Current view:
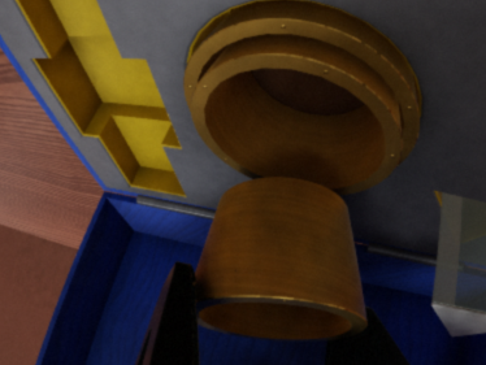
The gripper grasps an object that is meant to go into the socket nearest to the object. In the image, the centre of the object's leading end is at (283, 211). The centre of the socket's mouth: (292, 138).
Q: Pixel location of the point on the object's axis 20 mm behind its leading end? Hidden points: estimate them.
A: (278, 283)
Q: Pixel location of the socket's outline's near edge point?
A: (309, 73)
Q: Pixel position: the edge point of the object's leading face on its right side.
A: (346, 220)
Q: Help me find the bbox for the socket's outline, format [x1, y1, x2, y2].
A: [204, 68, 384, 189]
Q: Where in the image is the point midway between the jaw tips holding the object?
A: (272, 300)
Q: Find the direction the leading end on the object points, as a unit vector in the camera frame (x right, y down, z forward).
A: [0.09, -0.90, 0.43]
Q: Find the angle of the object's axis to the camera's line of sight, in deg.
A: 61
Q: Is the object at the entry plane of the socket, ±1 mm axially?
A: No
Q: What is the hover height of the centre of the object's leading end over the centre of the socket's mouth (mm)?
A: 9
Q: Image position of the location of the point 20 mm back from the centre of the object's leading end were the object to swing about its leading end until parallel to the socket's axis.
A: (263, 282)
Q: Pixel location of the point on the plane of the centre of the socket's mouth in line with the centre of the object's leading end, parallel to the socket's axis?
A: (291, 182)
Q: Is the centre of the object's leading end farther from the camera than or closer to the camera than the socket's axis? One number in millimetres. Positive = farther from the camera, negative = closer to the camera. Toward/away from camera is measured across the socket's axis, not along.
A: 20
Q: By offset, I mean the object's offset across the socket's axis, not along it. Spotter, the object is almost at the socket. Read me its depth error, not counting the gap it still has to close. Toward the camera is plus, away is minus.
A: -20 mm
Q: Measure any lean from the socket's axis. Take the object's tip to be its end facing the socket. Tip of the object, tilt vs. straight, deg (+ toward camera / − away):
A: -3°
